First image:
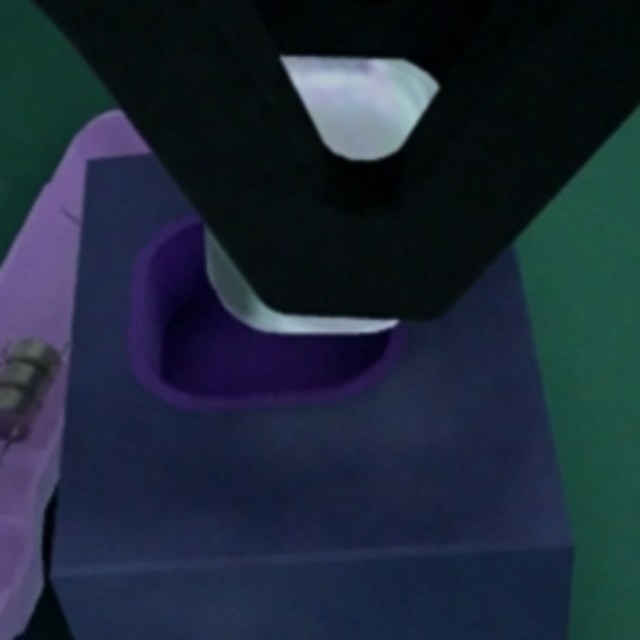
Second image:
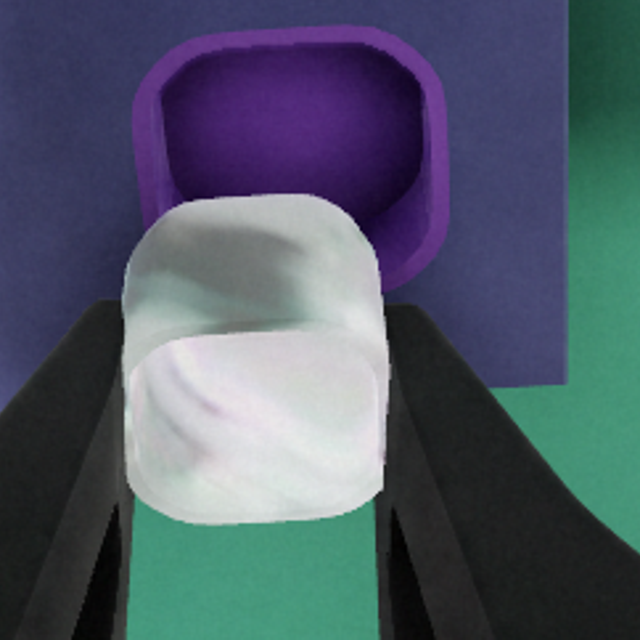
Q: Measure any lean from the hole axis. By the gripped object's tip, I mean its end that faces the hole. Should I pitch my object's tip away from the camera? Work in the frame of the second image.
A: Yes.
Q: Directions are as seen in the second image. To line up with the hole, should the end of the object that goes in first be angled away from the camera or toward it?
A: away
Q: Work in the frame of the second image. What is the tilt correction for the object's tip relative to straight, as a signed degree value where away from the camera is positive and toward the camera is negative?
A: +7°
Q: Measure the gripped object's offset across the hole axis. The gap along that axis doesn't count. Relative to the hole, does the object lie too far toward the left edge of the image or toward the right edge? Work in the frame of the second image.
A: It lies too far toward the left edge.
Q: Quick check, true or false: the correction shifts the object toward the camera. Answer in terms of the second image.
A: True
